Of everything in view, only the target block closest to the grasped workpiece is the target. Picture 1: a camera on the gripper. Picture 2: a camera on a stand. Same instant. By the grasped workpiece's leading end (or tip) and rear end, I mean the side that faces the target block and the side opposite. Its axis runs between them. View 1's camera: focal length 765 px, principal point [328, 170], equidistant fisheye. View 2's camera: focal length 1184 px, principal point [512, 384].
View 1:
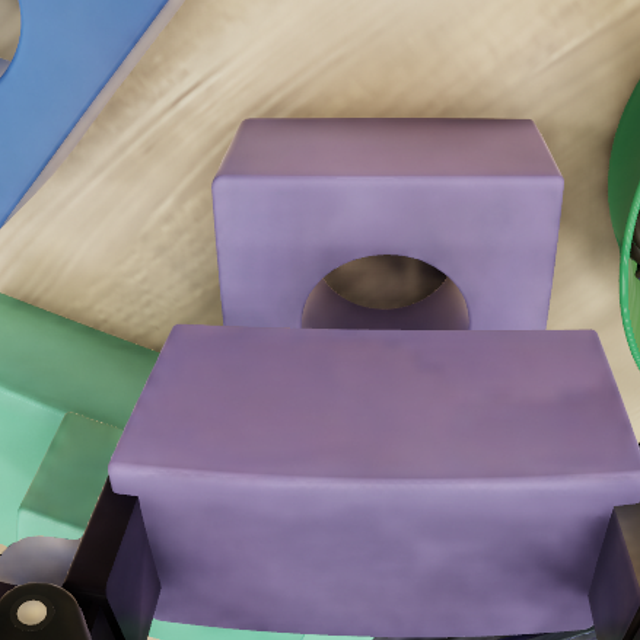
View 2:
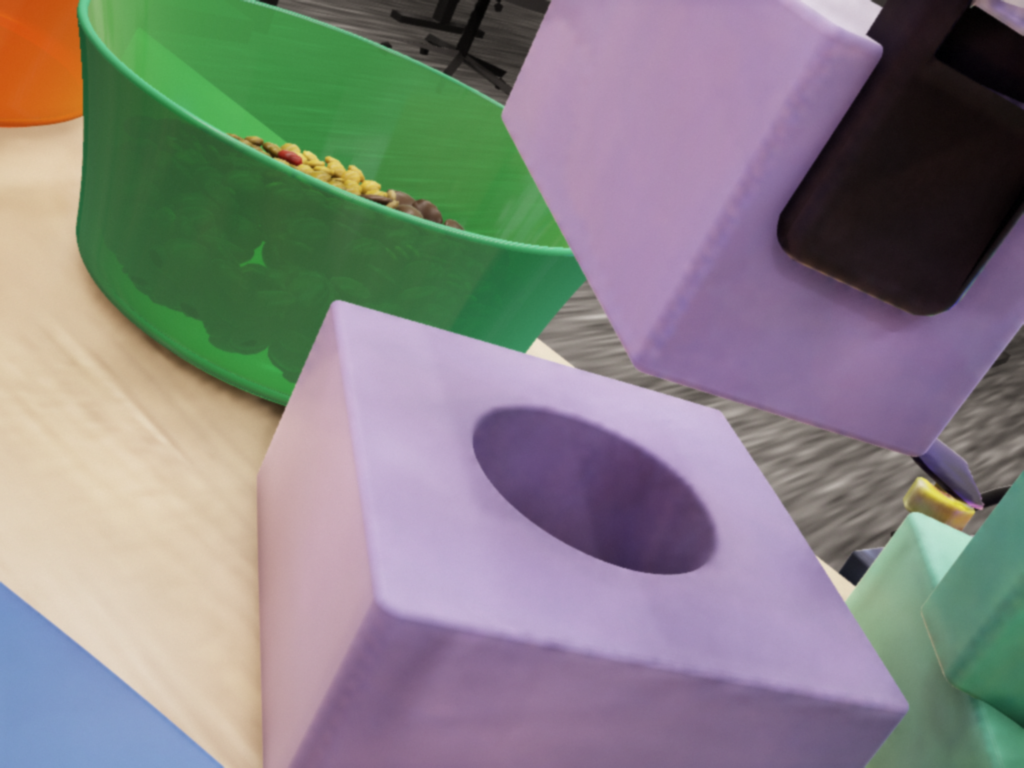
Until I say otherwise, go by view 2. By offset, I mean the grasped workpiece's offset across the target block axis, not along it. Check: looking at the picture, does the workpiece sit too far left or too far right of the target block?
Too far left

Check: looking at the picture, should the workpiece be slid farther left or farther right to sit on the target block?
Farther right

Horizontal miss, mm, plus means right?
-4 mm

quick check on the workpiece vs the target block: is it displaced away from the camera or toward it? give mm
toward the camera, 3 mm

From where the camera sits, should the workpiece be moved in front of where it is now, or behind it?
behind

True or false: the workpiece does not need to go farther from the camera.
False
